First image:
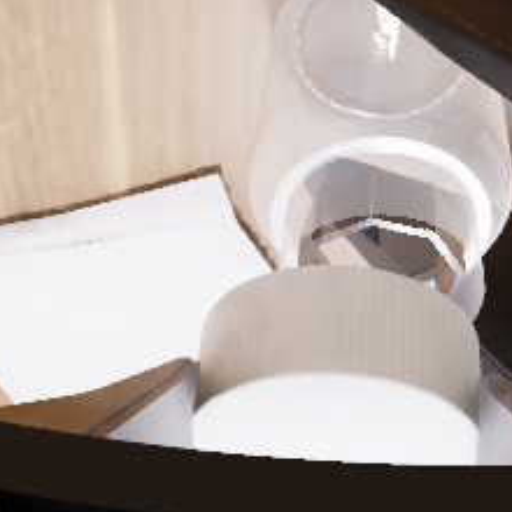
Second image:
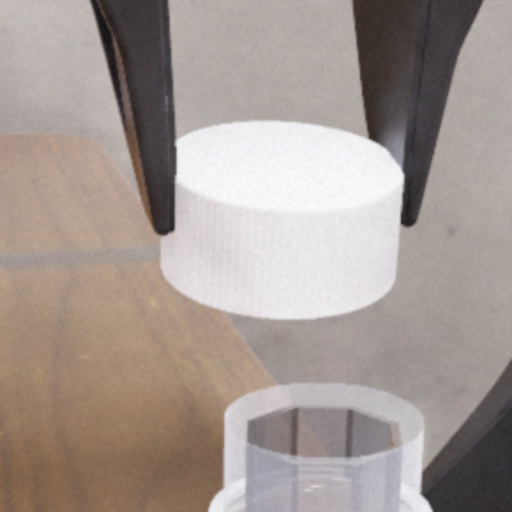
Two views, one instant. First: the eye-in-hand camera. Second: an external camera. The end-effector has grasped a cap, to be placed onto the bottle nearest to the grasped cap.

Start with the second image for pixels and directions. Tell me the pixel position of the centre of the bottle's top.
[323, 433]

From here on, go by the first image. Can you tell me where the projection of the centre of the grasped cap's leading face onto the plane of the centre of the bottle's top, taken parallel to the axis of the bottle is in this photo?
[346, 236]

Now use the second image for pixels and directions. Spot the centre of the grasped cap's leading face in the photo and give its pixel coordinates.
[278, 267]

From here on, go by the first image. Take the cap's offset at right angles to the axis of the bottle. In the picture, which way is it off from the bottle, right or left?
left

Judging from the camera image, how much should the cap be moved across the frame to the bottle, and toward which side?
5.4 mm toward the right

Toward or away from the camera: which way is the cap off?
Toward the camera

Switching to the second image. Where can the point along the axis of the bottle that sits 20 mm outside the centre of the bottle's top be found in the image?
[326, 314]

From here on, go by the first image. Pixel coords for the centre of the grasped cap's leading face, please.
[340, 348]

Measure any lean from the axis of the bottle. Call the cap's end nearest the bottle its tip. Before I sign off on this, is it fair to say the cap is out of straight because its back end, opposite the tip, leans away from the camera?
Yes

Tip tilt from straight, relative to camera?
8° toward the camera.

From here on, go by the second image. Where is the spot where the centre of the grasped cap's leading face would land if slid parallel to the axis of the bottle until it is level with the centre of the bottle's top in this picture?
[276, 415]

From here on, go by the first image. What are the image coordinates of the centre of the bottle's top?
[379, 281]
